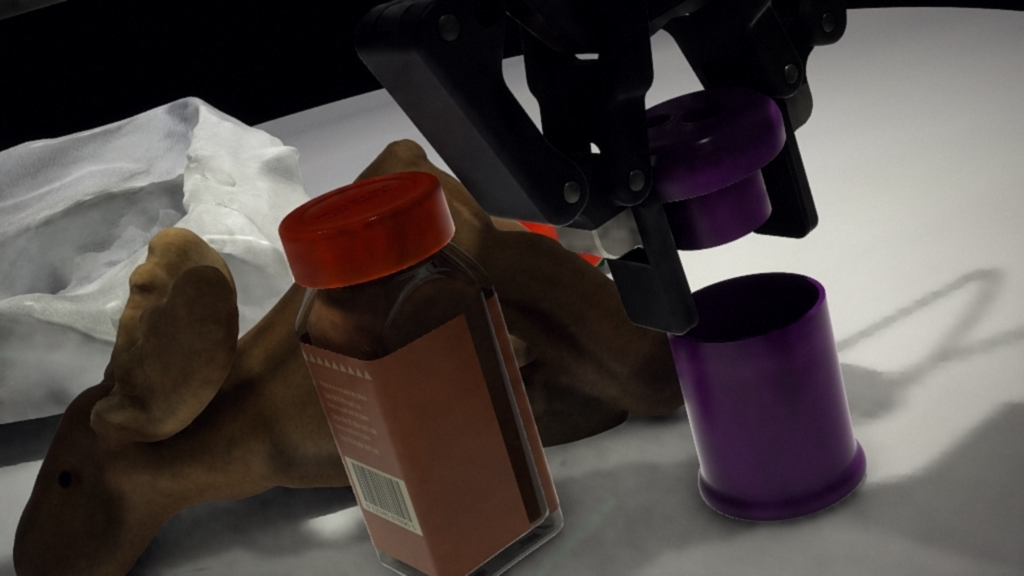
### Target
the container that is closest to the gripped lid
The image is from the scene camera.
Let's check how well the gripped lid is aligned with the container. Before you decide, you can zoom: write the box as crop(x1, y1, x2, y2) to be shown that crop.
crop(530, 40, 940, 450)
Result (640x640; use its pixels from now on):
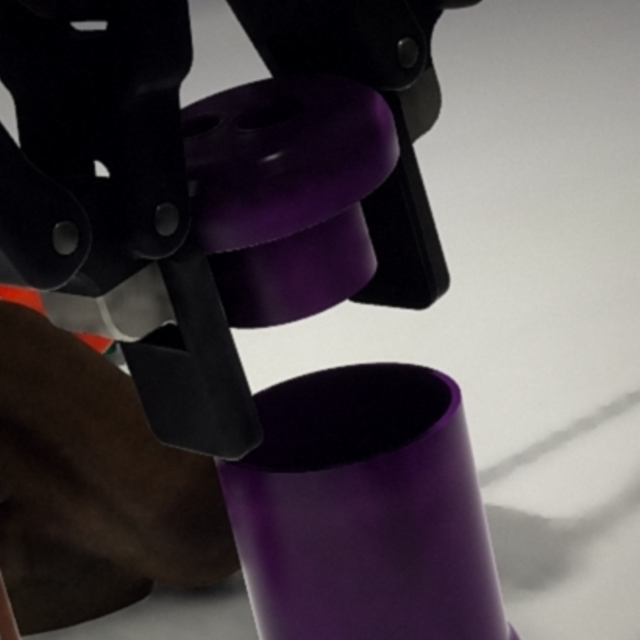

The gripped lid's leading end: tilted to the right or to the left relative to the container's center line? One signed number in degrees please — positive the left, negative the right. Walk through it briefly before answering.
Leading end at [289, 285]
30 mm back along its center line: [238, 119]
If it were straight, that would be at [250, 112]
The difference has a component of 13.1 px to the left
At about 6.38 px/mm, that's 13.1 / 6.38 = 2.1 mm
Its upper end leans asin(2.1 / 30) = 4° that way, so its leading end points to the right
So: -4

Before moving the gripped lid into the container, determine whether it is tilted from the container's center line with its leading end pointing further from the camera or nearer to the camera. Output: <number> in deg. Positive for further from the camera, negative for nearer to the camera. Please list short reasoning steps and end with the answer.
If it were straight, the gripped lid would be seen about 71° from end-on
It's seen about 67° from end-on
Its upper end leans 71 - 67 = 4° nearer to the camera, so its leading end points further from the camera
So: 4

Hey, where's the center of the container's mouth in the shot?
[333, 414]

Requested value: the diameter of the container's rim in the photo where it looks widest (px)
237 px

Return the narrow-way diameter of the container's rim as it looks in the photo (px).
91 px

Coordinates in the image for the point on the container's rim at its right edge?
[451, 389]

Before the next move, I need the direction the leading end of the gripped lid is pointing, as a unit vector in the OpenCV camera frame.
[0.34, 0.86, 0.39]

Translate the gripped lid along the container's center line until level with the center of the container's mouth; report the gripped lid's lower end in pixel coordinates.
[320, 421]

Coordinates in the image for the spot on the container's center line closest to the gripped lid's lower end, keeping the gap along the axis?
[303, 278]
